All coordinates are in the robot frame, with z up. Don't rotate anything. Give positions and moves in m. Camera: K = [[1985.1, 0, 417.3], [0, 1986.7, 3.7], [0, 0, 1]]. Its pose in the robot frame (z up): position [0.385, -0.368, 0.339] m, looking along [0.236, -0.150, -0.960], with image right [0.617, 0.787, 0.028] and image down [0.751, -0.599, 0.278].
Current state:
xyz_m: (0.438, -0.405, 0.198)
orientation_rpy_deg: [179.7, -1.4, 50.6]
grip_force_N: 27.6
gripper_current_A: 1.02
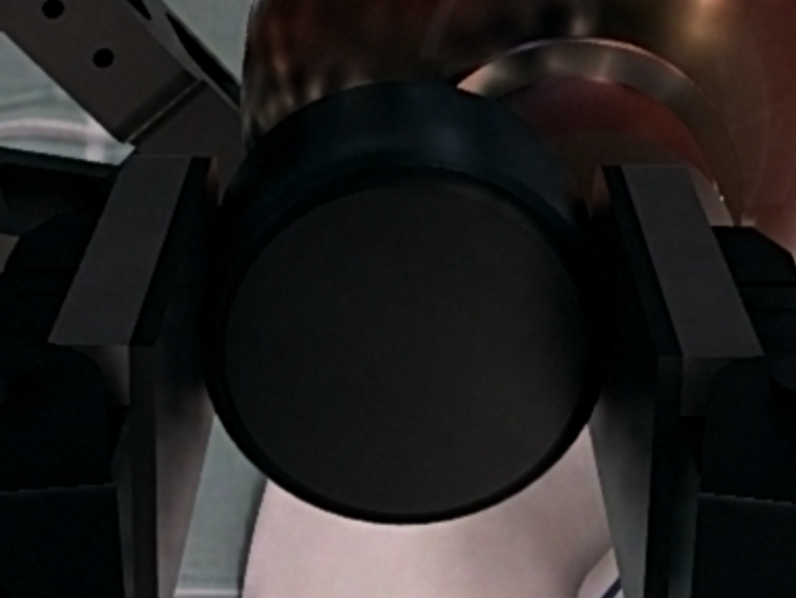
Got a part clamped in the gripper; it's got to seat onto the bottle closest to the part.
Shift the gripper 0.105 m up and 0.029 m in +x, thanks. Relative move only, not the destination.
(0.029, 0.000, 0.105)
